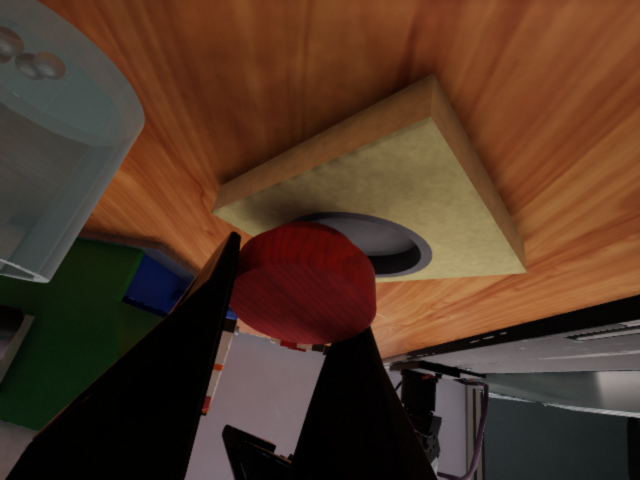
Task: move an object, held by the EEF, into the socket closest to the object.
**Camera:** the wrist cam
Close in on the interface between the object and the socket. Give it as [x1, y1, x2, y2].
[170, 60, 520, 410]
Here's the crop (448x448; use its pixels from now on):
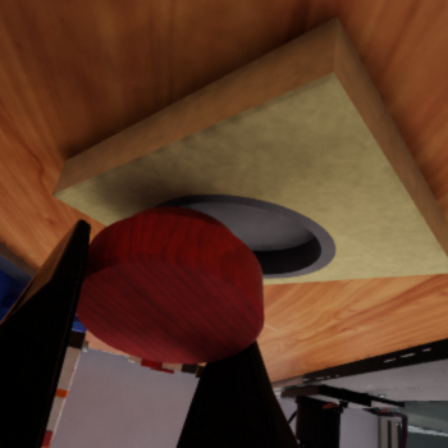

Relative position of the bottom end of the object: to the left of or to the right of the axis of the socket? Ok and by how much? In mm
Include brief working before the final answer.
Leading end at (177, 253), socket at (236, 244)
Gap along the axis ≈ 11.4 mm
Pushed straight in, it lands at (183, 225)
Its miss has a component of 54.8 px to the left
Scale that way ≈ 2.63 px/mm
Offset = 54.8 / 2.63 = 20.8 mm
=> left, 20.8 mm

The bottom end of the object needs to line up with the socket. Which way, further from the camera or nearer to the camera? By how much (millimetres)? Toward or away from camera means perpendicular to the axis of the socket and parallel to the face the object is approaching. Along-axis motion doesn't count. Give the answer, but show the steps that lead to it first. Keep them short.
Leading end at (177, 253), socket at (236, 244)
Gap along the axis ≈ 11.4 mm
Pushed straight in, it lands at (183, 225)
Its miss has a component of 8.4 px nearer to the camera
Scale that way ≈ 1.09 px/mm
Offset = 8.4 / 1.09 = 7.7 mm
=> further, 7.7 mm

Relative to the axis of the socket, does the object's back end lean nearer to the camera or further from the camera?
nearer

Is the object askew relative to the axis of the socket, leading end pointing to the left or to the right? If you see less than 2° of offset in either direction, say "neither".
left

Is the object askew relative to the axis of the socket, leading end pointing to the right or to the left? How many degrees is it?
left, 4°

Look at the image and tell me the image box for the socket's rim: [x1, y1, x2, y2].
[157, 202, 321, 274]

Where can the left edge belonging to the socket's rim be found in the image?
(157, 228)

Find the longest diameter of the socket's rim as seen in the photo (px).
166 px

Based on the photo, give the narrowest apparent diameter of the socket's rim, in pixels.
68 px

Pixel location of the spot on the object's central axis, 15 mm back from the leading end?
(171, 287)

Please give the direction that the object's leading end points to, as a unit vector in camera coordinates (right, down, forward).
[0.10, -0.71, 0.70]
